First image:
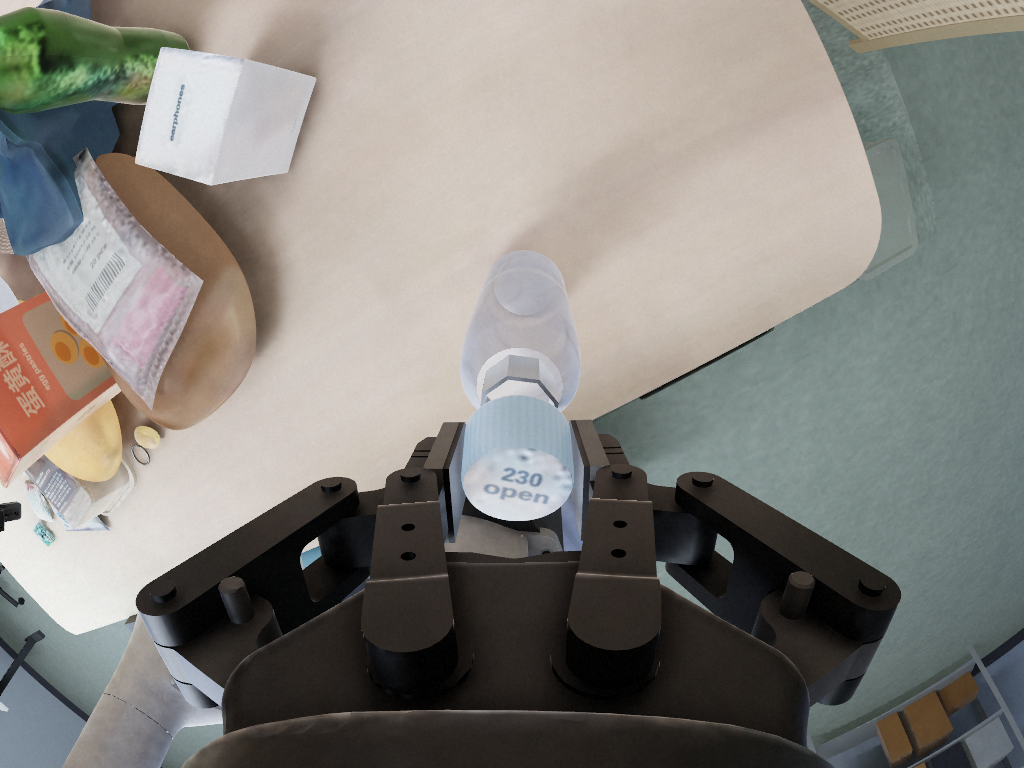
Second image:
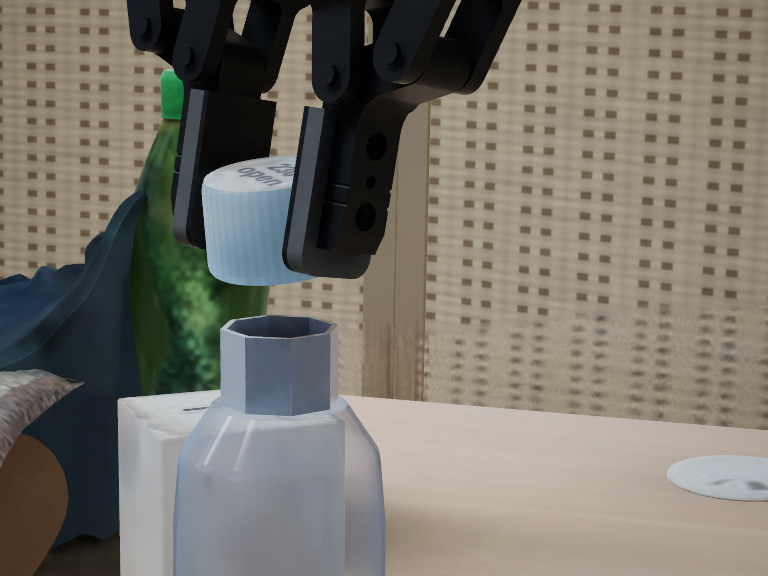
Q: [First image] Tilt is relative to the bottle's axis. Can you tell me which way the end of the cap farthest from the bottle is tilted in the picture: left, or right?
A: Right

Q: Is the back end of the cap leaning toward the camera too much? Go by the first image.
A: No
